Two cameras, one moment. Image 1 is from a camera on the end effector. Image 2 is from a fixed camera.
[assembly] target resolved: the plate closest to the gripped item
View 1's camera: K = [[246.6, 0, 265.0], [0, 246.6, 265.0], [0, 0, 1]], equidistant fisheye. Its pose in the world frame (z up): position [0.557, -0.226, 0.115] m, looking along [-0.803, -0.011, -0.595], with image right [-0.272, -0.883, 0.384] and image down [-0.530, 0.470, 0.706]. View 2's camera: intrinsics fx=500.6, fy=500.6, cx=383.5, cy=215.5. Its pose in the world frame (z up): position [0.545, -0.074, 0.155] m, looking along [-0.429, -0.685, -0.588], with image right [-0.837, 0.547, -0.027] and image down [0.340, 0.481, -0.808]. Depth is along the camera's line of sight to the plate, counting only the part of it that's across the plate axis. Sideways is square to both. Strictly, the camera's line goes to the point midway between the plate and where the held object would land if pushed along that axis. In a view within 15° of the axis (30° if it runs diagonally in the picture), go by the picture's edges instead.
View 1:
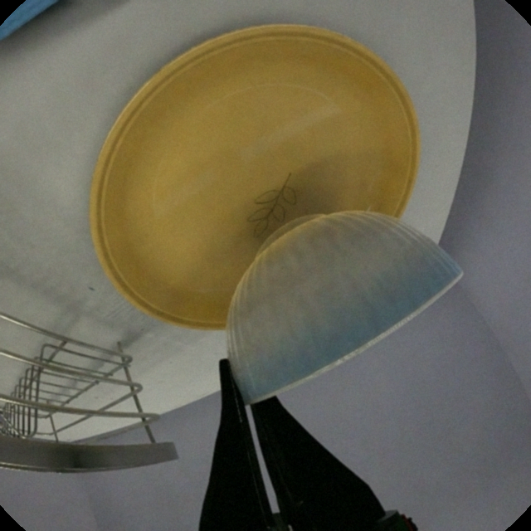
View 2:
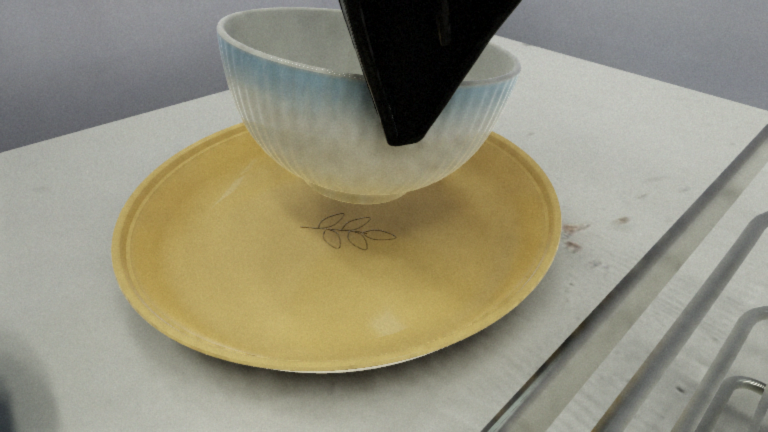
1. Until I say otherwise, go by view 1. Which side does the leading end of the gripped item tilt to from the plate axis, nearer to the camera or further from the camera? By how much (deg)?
nearer, 10.2°
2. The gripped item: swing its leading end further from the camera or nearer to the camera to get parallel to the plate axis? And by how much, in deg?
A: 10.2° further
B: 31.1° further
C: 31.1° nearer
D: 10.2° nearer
A
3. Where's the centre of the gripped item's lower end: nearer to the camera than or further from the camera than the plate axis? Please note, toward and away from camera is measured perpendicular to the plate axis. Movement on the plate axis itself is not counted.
further
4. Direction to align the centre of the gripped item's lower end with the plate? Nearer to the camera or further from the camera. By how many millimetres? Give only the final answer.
nearer, 7.7 mm
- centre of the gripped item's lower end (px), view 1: (295,245)
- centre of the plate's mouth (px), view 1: (291,228)
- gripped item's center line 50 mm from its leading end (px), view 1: (343,324)
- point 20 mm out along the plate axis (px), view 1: (309,254)
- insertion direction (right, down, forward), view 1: [-0.38, -0.71, 0.60]
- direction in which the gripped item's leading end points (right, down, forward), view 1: [-0.42, -0.79, 0.44]
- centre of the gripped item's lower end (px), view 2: (356,178)
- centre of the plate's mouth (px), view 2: (340,191)
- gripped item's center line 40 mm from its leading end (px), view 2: (366,94)
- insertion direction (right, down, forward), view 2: [0.03, 0.81, 0.59]
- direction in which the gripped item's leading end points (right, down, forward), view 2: [-0.13, 0.85, 0.50]
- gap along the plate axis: 4.8 mm
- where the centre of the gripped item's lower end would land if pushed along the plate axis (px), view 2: (357,187)
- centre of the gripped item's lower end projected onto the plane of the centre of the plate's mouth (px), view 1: (291,239)
